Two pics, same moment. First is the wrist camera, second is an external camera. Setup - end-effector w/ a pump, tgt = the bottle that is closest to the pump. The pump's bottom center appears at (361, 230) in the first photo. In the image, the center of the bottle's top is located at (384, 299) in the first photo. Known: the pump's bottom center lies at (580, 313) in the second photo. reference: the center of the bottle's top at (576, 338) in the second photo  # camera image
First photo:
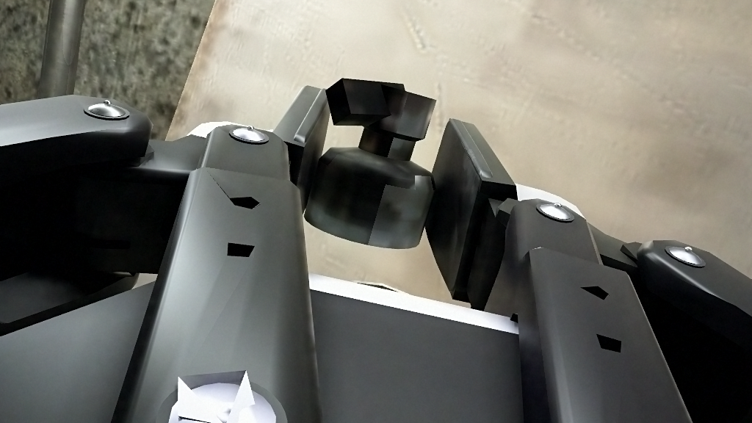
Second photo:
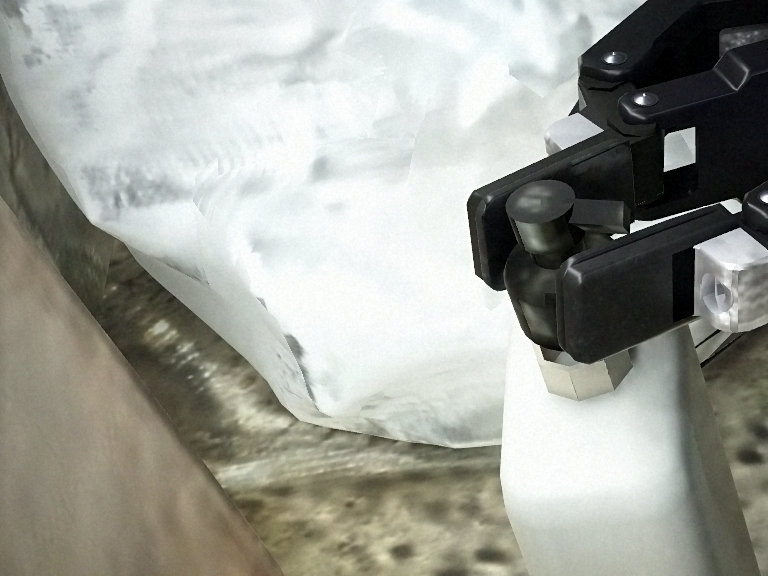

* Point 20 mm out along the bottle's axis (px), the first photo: (411, 211)
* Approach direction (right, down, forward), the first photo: [-0.27, 0.94, 0.20]
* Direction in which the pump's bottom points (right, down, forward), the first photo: [-0.28, 0.94, 0.18]
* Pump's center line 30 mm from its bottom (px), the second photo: (540, 203)
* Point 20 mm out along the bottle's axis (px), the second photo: (552, 267)
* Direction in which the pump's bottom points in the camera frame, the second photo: [0.31, 0.73, 0.61]
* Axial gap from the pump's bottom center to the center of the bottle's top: 1.3 cm
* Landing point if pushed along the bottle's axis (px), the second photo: (595, 360)
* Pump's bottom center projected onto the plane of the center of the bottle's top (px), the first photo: (345, 287)

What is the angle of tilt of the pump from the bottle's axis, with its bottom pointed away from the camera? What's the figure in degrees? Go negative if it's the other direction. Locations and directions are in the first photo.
-1

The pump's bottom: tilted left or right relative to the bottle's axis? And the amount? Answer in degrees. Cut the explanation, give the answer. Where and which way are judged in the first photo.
0 deg

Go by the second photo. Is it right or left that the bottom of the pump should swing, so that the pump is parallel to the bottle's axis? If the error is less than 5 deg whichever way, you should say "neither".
neither
